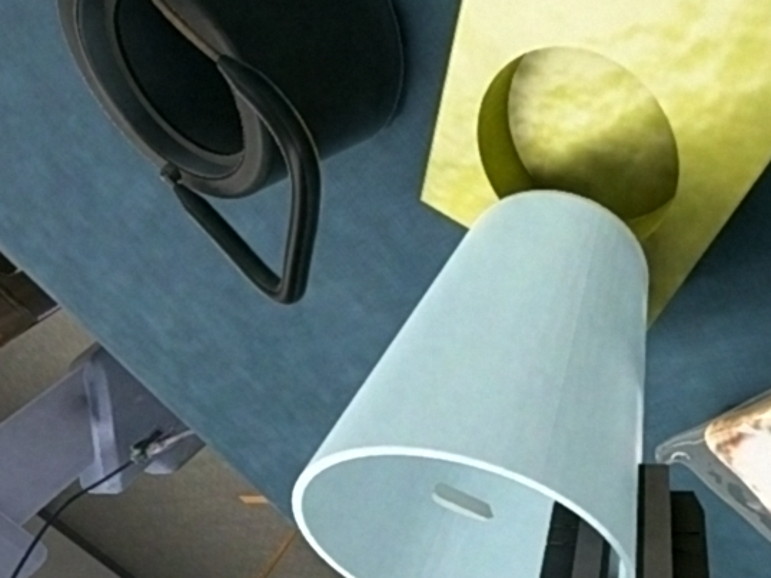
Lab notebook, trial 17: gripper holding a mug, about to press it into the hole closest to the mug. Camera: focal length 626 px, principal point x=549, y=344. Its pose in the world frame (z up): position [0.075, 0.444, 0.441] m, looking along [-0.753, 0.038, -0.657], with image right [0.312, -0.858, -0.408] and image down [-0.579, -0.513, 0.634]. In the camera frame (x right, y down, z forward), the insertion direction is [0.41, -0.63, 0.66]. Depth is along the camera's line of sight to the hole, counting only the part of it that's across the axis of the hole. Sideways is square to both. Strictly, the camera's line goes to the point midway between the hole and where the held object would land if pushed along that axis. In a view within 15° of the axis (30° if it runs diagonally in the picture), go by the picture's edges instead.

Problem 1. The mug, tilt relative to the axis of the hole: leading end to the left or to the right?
left
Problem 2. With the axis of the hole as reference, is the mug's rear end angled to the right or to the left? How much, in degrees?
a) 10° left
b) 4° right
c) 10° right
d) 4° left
c
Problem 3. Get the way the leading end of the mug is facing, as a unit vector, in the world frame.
[-0.08, 0.20, -0.98]
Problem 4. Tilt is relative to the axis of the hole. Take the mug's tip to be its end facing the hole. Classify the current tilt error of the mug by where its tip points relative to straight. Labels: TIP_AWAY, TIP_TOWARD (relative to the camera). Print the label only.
TIP_AWAY
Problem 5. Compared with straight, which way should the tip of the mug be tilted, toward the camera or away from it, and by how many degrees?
Toward the camera, 7°
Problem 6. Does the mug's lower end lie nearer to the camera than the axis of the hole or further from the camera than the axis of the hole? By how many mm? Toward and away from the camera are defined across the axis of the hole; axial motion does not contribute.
further, 31.0 mm
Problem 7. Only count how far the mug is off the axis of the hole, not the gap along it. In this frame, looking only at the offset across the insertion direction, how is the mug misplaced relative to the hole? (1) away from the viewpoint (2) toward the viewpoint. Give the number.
1
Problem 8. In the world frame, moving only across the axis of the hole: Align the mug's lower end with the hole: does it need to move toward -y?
no
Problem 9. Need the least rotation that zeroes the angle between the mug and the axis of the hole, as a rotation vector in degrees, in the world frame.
[-12, -5, 0]
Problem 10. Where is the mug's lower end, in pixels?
x=554, y=273
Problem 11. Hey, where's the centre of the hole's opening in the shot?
x=572, y=160
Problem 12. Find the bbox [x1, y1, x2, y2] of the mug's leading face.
[465, 189, 648, 342]
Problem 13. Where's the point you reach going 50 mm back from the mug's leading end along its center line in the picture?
x=519, y=379
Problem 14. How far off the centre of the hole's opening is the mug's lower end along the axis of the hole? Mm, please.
11.4 mm
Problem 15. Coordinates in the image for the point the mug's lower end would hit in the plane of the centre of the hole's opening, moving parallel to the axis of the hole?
x=567, y=255
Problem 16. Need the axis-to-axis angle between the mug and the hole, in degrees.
13°
